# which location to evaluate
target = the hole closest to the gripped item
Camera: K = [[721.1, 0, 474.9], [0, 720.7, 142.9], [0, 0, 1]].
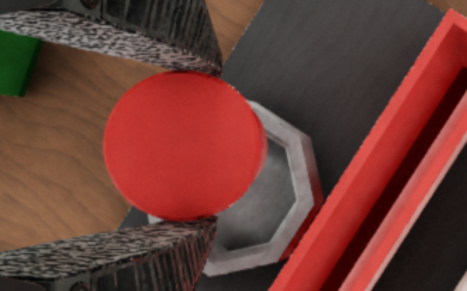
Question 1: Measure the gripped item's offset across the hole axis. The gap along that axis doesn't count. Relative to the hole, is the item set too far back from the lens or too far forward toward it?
Too far forward toward the lens, 1.0 mm.
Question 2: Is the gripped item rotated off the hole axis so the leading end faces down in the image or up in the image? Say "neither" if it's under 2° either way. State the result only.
neither
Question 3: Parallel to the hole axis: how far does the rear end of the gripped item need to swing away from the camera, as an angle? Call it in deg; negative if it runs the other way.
7
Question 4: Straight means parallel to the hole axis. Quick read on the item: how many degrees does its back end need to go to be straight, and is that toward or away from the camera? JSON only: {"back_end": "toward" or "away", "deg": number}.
{"back_end": "away", "deg": 7}
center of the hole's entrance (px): (226, 187)
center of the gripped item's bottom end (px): (214, 146)
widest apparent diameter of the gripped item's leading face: 108 px
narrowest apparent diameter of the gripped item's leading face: 104 px
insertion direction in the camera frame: [0.01, 0.01, 1.00]
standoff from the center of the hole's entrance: 0.0109 m
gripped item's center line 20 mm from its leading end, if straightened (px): (188, 145)
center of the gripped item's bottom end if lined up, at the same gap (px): (214, 189)
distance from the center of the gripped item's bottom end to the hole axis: 0.0133 m
